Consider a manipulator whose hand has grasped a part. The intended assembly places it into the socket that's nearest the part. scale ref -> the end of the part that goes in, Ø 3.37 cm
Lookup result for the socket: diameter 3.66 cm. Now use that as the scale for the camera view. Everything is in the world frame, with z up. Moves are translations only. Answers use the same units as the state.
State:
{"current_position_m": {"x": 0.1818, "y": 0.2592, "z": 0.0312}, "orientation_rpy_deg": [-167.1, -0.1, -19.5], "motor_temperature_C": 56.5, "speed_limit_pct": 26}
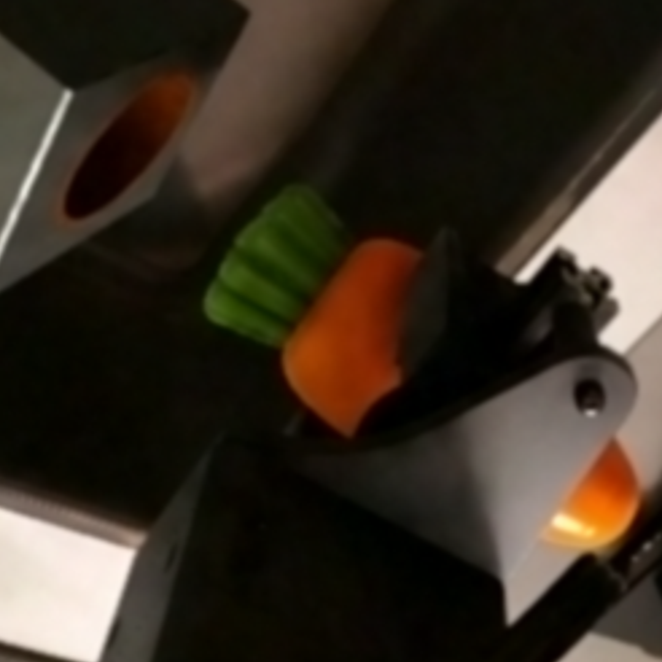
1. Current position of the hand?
{"x": 0.1818, "y": 0.2592, "z": 0.0312}
